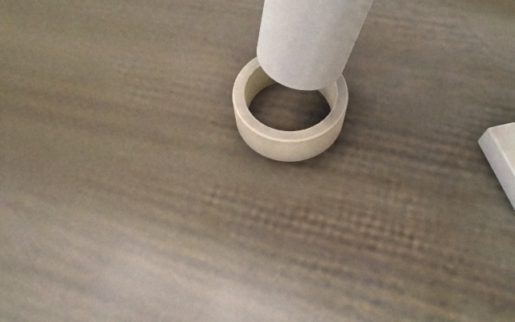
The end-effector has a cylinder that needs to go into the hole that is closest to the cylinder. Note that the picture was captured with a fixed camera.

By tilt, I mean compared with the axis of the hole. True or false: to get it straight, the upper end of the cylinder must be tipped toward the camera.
True

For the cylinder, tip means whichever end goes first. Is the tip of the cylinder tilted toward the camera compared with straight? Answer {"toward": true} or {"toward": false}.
{"toward": true}

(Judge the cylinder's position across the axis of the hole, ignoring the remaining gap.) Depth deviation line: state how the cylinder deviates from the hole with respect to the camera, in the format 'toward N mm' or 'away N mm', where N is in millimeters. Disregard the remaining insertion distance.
away 4.1 mm

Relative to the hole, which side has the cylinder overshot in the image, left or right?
Right

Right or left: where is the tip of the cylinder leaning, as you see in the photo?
left

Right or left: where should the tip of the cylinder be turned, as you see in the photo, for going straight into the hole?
right

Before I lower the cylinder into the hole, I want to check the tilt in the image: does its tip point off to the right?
No
